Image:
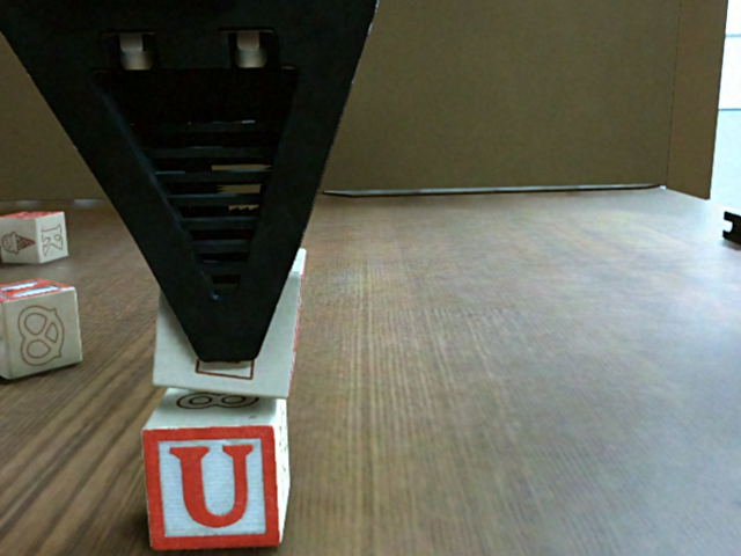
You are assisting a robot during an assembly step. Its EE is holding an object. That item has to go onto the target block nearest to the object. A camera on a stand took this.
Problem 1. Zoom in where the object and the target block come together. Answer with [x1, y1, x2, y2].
[70, 230, 370, 530]
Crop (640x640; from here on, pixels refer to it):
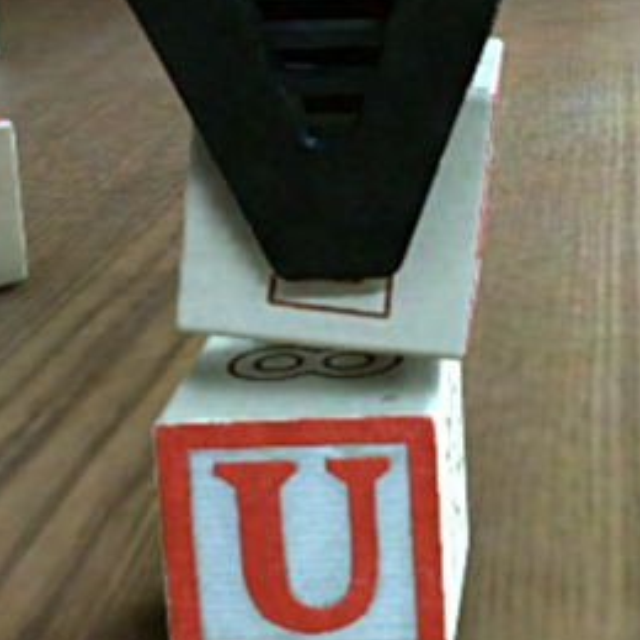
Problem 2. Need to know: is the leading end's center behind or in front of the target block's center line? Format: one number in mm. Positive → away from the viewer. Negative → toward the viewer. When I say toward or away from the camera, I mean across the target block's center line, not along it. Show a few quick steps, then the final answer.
Leading end at (336, 305), target block at (314, 367)
Gap along the axis ≈ 7.2 mm
Pushed straight on, it lands at (340, 366)
Its miss has a component of 2.0 px toward the viewer
Scale that way ≈ 3.03 px/mm
Offset = 2.0 / 3.03 = 0.7 mm
So: -0.7
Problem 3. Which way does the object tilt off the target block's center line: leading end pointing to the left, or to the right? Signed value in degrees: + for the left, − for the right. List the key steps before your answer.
Leading end at (336, 305)
20 mm back along its center line: (353, 131)
If it were straight, that would be at (326, 129)
The difference has a component of 27.4 px to the right
At about 9.29 px/mm, that's 27.4 / 9.29 = 2.9 mm
Its top leans asin(2.9 / 20) = 8° that way, so its leading end points to the left
So: 8
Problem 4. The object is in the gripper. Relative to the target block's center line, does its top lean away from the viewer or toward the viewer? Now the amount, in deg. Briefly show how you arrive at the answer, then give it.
If it were straight, the object would be seen about 72° from end-on
It's seen about 71° from end-on
Its top leans 72 - 71 = 1° toward the viewer, so its leading end points away from the viewer
So: 1 degree toward
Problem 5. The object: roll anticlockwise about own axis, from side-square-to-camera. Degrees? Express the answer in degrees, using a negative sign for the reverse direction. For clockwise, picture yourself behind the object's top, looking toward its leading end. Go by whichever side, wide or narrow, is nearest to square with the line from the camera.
-5
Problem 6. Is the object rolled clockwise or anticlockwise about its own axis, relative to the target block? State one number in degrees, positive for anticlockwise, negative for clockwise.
1
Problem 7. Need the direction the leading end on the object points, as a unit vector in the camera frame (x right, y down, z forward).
[-0.13, 0.97, 0.21]
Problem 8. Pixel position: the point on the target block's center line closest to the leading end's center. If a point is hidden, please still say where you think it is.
(310, 305)
